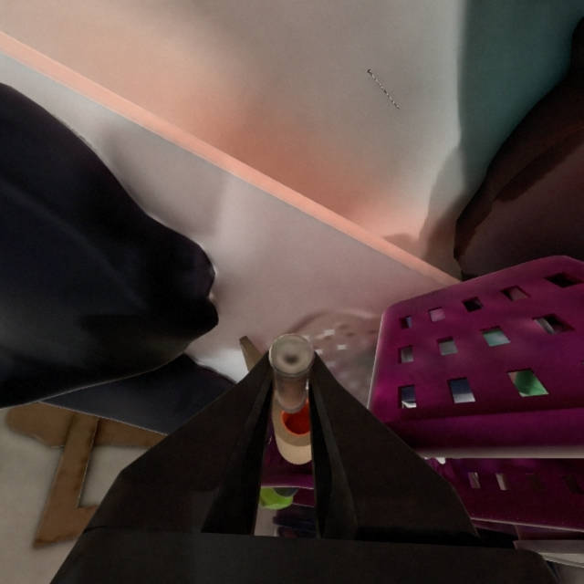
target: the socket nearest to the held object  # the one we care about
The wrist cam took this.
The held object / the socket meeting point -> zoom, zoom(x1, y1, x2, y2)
zoom(220, 330, 390, 500)
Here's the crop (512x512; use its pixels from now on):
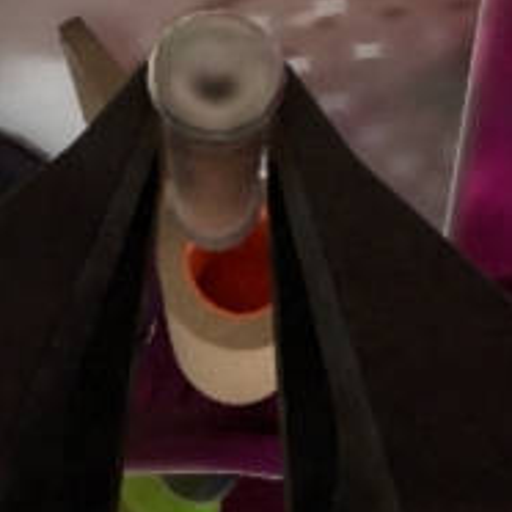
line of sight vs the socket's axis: 17°

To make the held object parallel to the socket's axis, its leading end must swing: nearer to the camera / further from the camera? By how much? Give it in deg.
nearer, 4°
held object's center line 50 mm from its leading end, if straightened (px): [211, 54]
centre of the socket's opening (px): [239, 254]
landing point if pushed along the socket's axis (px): [215, 240]
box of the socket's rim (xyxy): [188, 201, 291, 313]
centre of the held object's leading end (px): [214, 197]

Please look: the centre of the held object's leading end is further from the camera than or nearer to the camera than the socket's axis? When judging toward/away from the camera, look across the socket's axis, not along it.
further

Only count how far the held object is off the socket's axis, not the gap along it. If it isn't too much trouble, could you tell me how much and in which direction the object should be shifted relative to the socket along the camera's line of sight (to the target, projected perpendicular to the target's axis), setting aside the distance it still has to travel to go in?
3 mm toward the camera

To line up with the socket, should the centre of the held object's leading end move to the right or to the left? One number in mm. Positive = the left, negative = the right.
-5

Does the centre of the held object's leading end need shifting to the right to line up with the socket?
yes
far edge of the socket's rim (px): [240, 201]
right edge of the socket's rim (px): [291, 256]
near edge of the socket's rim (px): [239, 314]
